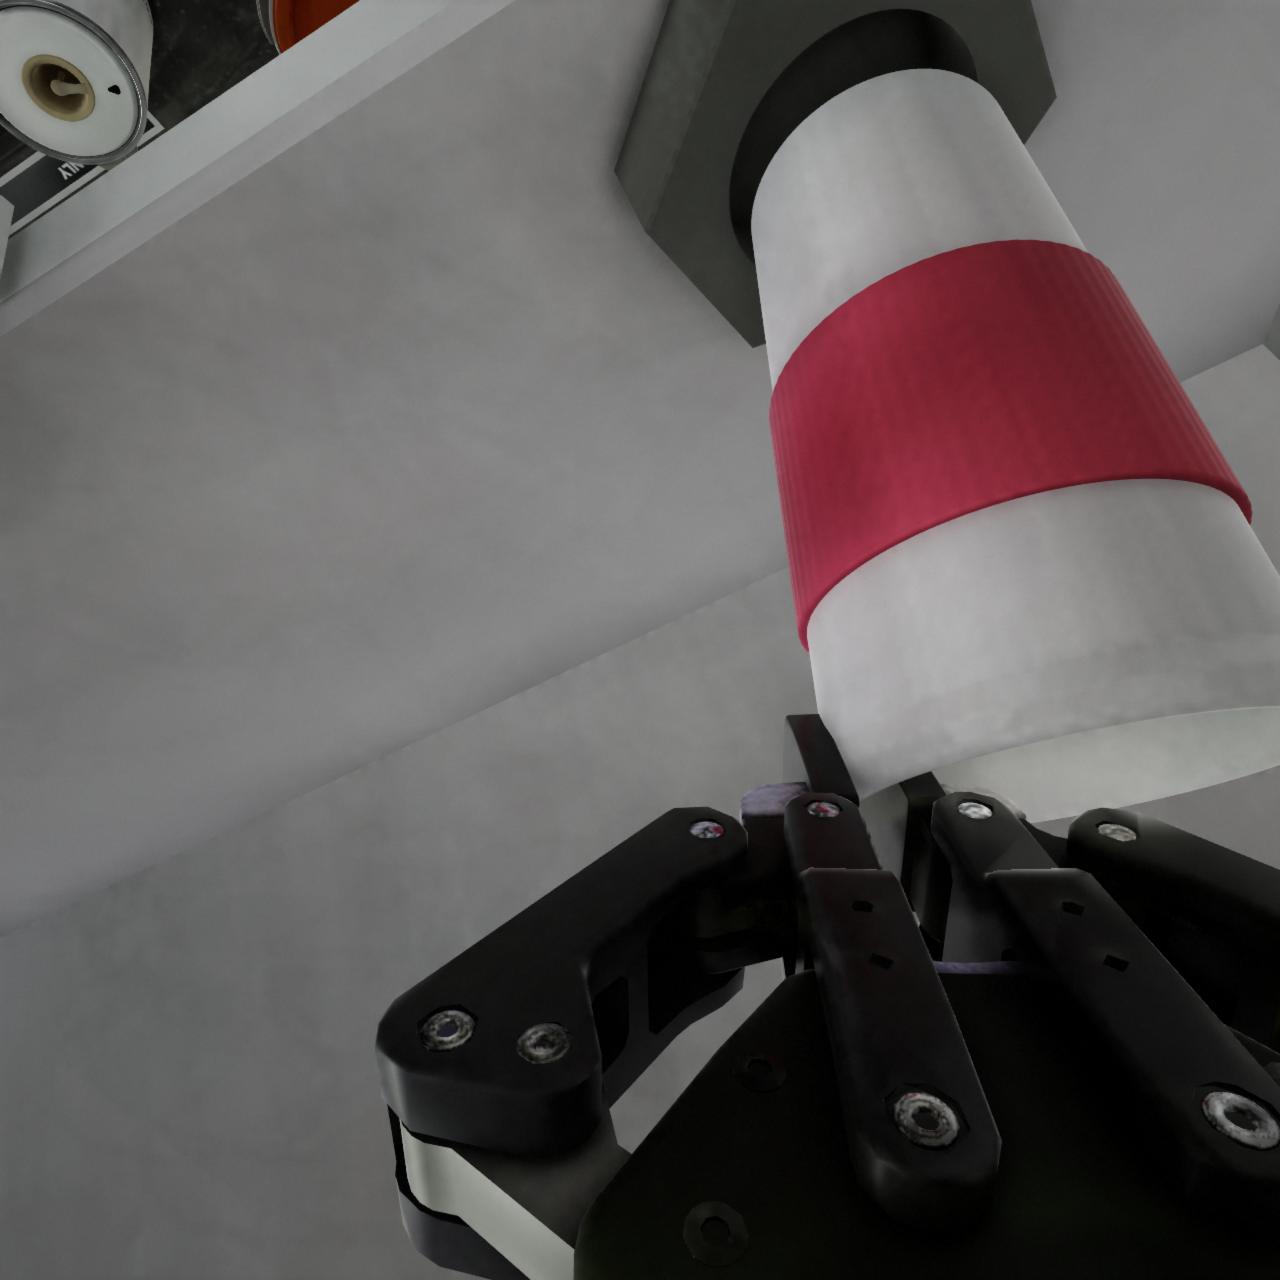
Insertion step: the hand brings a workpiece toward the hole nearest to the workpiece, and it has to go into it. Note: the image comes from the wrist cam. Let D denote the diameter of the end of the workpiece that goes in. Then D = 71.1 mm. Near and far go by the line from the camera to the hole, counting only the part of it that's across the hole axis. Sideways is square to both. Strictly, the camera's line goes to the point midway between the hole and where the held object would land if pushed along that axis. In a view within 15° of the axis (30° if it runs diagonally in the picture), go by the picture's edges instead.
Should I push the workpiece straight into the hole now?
No. Swing the workpiece's tail end 12 deg right, pivoting on its leading end. Move the workpiece 0.8 mm right. Then guide it straight in.

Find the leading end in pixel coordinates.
[875, 199]

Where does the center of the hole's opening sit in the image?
[852, 164]

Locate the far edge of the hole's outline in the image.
[909, 237]

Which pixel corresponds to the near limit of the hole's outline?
[780, 73]

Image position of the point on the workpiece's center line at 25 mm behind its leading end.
[897, 266]

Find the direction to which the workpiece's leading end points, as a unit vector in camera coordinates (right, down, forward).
[-0.11, -0.91, 0.41]

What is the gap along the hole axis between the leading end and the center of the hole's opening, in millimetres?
16.1

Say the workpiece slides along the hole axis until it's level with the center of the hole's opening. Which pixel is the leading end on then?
[850, 168]
